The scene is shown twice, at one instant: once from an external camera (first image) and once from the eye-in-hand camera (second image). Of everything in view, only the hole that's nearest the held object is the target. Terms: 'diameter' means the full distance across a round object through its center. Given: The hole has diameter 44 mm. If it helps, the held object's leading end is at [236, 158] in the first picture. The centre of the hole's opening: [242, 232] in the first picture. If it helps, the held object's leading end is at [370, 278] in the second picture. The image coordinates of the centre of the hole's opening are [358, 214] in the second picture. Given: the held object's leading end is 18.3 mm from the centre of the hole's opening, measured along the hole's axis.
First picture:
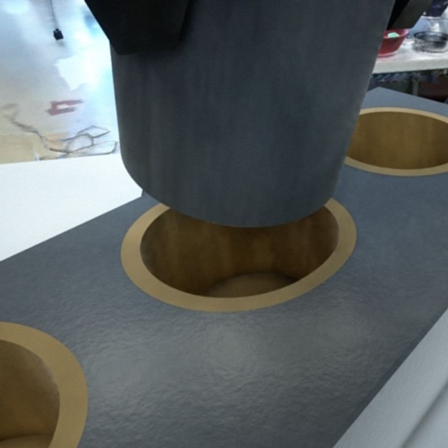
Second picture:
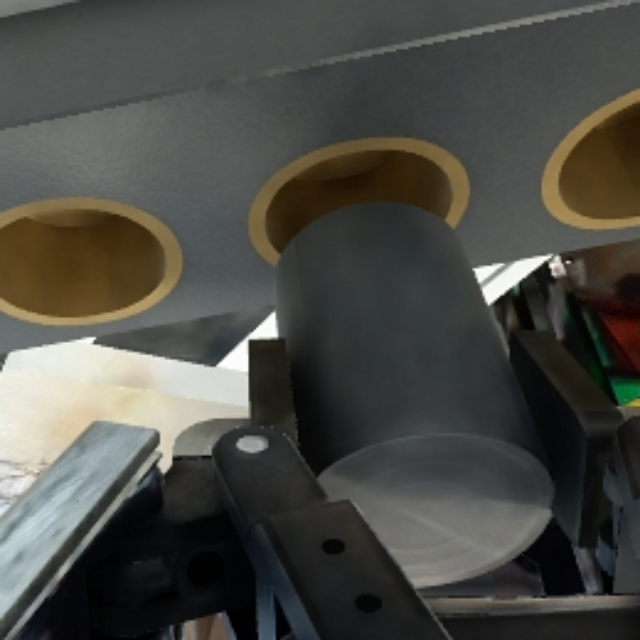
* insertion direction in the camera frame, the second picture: [-0.10, -0.79, 0.60]
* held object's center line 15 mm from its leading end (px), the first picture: [243, 91]

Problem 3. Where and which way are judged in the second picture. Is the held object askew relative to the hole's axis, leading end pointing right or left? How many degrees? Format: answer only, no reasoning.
0°

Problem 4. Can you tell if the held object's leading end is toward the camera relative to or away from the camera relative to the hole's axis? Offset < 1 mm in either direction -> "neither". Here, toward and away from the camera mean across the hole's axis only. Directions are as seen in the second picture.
neither
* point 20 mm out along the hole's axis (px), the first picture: [230, 151]
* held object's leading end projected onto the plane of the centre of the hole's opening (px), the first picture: [246, 232]
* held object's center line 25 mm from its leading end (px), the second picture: [388, 359]

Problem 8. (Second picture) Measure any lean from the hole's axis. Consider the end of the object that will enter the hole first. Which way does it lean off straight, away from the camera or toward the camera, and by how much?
Away from the camera, 16°

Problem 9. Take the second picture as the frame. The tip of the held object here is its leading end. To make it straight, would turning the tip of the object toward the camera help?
Yes
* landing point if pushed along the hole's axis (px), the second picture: [354, 213]

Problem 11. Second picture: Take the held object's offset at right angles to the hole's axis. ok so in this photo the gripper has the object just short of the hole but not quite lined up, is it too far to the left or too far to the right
too far to the left

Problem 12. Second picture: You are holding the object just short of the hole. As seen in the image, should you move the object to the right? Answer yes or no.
Yes
